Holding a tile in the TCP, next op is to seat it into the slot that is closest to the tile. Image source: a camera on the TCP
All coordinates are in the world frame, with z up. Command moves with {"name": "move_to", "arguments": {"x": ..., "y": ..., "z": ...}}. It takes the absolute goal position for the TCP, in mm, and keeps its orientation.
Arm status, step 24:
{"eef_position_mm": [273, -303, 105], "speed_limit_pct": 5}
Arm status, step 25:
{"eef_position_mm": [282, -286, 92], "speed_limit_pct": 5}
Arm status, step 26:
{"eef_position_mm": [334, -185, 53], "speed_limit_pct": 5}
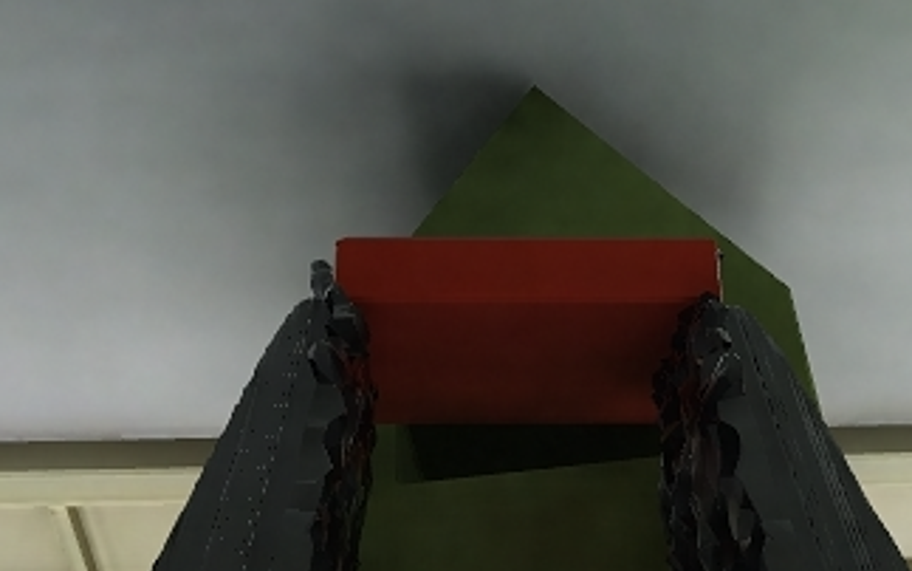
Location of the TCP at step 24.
[273, -303, 105]
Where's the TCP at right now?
[334, -185, 53]
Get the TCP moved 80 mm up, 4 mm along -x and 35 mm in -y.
{"name": "move_to", "arguments": {"x": 330, "y": -220, "z": 133}}
